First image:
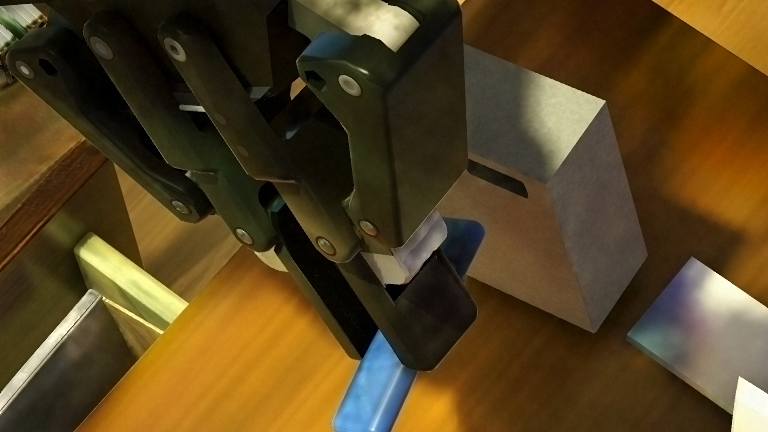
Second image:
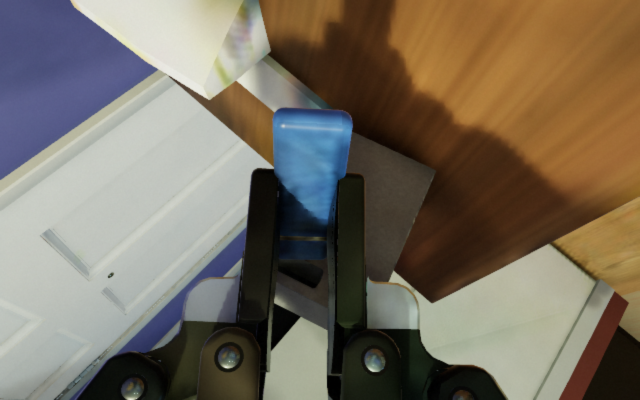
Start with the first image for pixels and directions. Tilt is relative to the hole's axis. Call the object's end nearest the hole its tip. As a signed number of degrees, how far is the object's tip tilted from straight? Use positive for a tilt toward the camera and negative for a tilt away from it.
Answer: +5°
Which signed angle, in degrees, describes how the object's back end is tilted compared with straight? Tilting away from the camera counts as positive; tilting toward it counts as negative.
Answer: +5°
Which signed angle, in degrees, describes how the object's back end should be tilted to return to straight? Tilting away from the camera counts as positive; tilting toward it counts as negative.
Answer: -5°
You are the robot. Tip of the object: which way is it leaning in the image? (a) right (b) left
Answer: b
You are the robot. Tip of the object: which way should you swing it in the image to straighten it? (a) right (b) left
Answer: a
